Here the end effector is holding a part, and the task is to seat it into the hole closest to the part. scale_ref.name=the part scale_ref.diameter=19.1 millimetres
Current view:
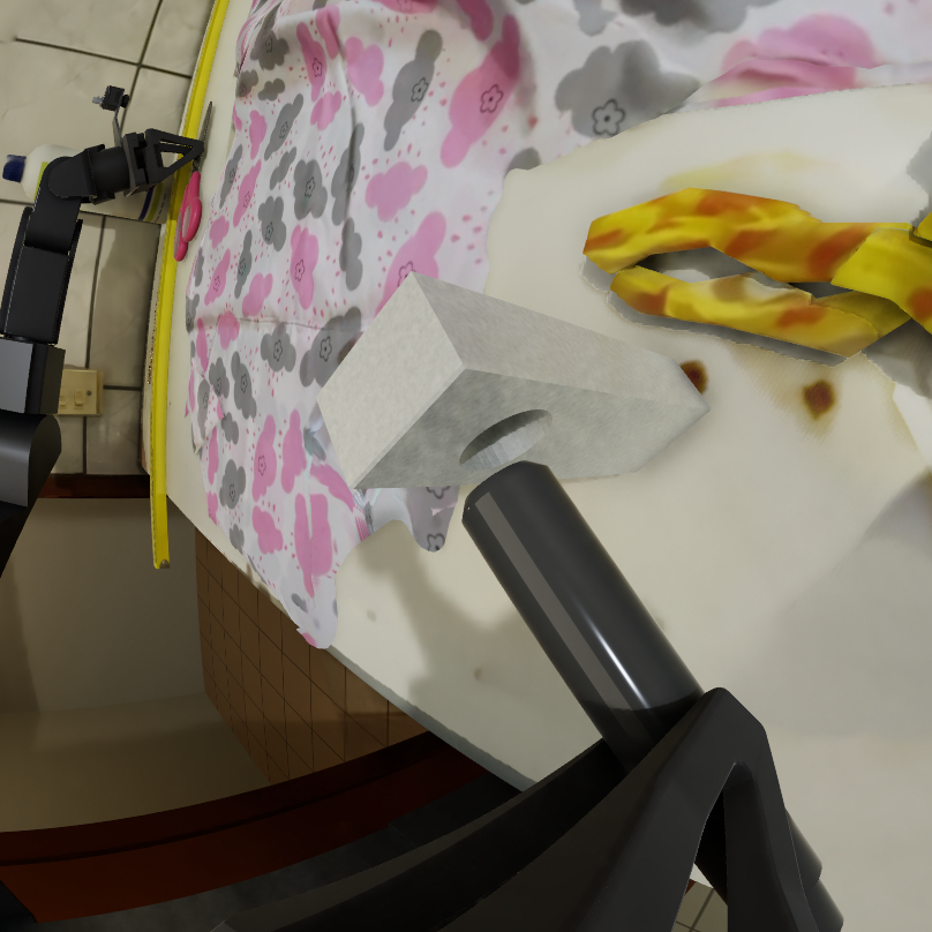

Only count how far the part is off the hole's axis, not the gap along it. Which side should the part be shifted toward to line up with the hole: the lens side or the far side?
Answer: the far side
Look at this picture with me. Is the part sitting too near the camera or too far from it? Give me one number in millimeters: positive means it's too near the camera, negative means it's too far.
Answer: +3.2 mm
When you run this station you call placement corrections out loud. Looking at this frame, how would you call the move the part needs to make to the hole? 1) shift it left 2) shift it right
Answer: 2
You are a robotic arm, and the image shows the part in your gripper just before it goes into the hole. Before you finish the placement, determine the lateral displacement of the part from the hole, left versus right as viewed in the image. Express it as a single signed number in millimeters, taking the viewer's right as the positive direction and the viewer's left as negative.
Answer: -5.3 mm
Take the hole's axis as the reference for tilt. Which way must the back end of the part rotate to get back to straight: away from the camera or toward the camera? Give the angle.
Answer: Toward the camera, 6°
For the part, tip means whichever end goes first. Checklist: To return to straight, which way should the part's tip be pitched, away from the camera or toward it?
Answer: The tip should be pitched 6° away from the camera.
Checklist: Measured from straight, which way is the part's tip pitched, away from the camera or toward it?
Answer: The tip is pitched 6° toward the camera.
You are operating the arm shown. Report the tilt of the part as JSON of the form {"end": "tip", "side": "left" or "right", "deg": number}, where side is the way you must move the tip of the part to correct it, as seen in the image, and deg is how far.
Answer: {"end": "tip", "side": "right", "deg": 5}
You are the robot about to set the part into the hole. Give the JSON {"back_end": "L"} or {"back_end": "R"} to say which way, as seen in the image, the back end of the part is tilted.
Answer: {"back_end": "R"}
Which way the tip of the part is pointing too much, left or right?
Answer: It points too much to the left.
